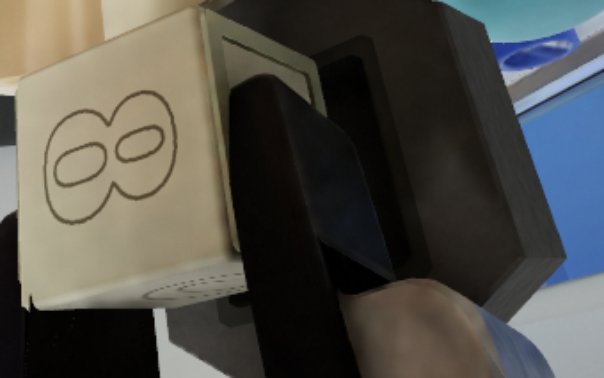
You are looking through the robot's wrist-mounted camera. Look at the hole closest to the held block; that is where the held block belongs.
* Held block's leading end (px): (243, 182)
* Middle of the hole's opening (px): (294, 182)
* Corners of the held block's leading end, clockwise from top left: (148, 117), (317, 56), (364, 265), (170, 310)
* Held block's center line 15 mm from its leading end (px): (183, 169)
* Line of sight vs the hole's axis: 35°
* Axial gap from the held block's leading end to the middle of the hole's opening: 15.3 mm
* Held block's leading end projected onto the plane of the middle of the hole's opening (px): (304, 189)
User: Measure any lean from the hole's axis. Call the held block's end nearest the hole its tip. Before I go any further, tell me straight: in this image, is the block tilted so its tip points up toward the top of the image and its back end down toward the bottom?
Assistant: No
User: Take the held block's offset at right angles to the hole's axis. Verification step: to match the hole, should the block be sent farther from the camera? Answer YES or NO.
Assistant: YES
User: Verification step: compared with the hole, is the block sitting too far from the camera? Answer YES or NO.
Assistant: NO
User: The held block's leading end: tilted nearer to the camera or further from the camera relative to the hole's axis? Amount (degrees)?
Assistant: 7° further
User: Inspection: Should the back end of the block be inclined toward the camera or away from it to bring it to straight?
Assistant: The back end should be inclined 7° away from the camera.
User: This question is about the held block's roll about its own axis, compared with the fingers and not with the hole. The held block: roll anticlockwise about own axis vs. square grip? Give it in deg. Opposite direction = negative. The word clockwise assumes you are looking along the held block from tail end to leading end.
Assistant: -10
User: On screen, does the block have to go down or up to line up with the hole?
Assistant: Up
